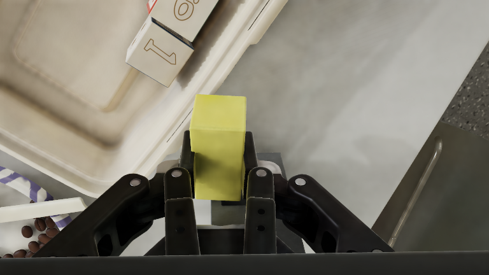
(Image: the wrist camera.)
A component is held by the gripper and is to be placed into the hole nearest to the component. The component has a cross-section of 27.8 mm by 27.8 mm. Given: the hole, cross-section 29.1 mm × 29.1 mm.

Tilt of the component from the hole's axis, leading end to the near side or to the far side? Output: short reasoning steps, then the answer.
Leading end at (219,182)
50 mm back along its center line: (219,125)
If it were straight, that would be at (220,118)
The difference has a component of 6.4 px to the near side
At about 1.06 px/mm, that's 6.4 / 1.06 = 6.0 mm
Its back end leans asin(6.0 / 50) = 7° that way, so its leading end points to the far side
So: Far side

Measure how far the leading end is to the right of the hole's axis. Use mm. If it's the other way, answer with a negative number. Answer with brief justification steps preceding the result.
Leading end at (219,182), hole at (243,187)
Gap along the axis ≈ 2.5 mm
Pushed straight in, it lands at (219,185)
Its miss has a component of 24.1 px left
Scale that way ≈ 1.55 px/mm
Offset = 24.1 / 1.55 = 15.5 mm
So: -15.5

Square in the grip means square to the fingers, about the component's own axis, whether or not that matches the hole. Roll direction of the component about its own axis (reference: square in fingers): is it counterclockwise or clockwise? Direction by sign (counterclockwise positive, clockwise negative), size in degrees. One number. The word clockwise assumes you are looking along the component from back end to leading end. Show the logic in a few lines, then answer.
Across its leading end, its midline runs from (197,181) to (241,183)
Square in the fingers, that would run from (197,183) to (241,182)
So it's rolled about 5° clockwise
So: -5

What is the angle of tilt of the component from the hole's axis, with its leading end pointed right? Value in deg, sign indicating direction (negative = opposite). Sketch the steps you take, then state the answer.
Leading end at (219,182)
50 mm back along its center line: (219,125)
If it were straight, that would be at (220,118)
The difference has a component of 0.4 px left
At about 1.83 px/mm, that's 0.4 / 1.83 = 0.2 mm
Its back end leans asin(0.2 / 50) = 0° that way
So: 0

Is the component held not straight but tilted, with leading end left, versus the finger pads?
No

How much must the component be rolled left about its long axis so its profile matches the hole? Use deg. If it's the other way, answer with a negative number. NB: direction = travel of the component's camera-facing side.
-5

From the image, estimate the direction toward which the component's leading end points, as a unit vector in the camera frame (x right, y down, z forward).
[-0.05, 0.71, 0.70]

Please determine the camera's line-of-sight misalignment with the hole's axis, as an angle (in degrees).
44

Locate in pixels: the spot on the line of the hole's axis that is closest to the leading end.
(243,185)
